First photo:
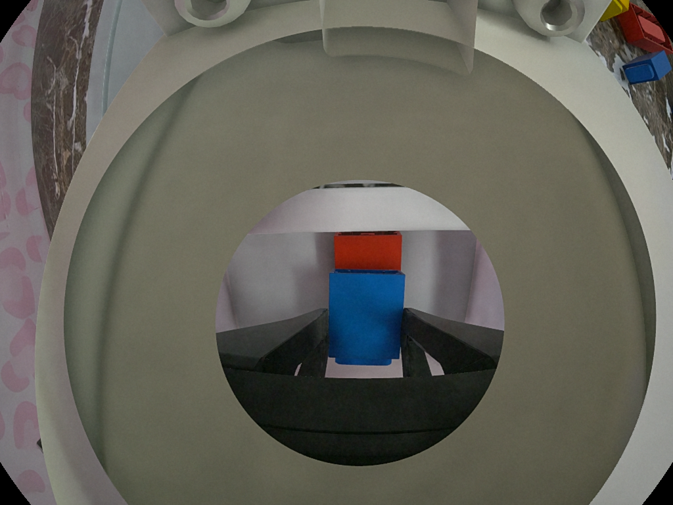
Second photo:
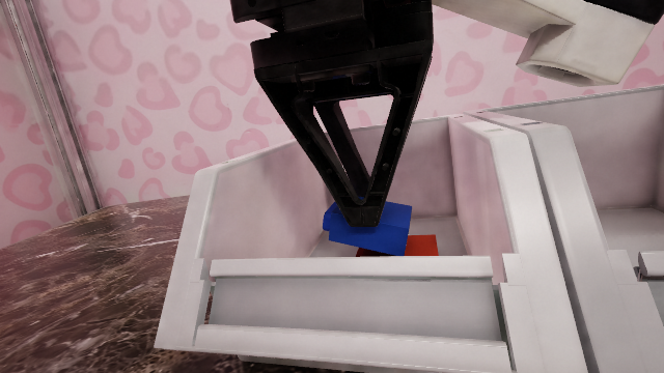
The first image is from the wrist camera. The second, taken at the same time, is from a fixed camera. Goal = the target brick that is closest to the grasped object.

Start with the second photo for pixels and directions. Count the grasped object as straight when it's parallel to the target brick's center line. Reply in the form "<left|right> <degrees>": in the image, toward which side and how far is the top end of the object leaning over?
right 14

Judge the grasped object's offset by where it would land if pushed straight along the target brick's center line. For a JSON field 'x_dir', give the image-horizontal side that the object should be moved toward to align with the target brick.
right

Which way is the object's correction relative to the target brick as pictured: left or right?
Right

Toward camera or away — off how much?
4 mm away from the camera.

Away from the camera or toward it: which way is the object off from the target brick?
away

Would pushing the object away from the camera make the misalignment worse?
Yes

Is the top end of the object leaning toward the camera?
Yes

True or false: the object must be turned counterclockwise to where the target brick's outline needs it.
True

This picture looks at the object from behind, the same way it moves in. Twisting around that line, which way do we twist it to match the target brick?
Counterclockwise.

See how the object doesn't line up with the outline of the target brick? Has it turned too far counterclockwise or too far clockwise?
clockwise

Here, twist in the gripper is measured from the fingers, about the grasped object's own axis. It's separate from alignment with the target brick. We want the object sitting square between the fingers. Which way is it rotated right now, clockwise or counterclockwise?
Right now it's rotated clockwise, by 2°.
